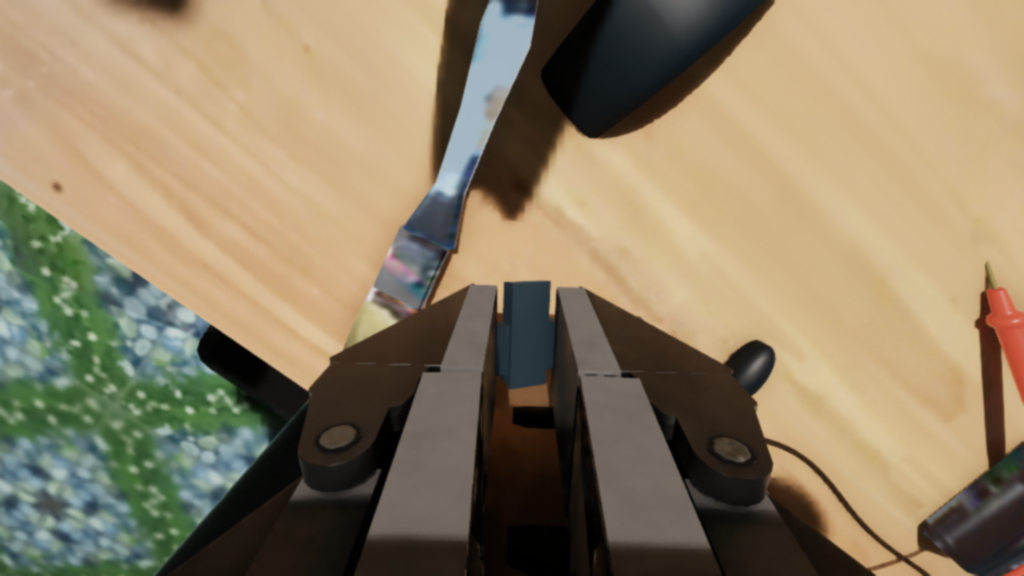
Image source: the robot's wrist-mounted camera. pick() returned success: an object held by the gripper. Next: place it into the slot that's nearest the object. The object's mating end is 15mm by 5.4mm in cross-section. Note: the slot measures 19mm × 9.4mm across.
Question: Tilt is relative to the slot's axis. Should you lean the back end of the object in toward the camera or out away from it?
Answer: toward

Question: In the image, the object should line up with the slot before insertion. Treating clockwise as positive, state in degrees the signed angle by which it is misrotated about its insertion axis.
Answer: -25°

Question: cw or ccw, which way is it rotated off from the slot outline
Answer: ccw

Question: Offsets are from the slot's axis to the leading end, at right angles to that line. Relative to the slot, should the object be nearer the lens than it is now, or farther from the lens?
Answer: Farther

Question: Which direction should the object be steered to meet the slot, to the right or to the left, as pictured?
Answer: It should be steered to the right.

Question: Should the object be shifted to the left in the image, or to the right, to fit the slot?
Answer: It should be shifted to the right.

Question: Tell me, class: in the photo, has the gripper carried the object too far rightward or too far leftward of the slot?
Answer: It has carried it too far leftward.

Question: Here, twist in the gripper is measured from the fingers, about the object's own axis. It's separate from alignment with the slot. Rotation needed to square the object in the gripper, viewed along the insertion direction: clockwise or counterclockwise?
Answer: Clockwise
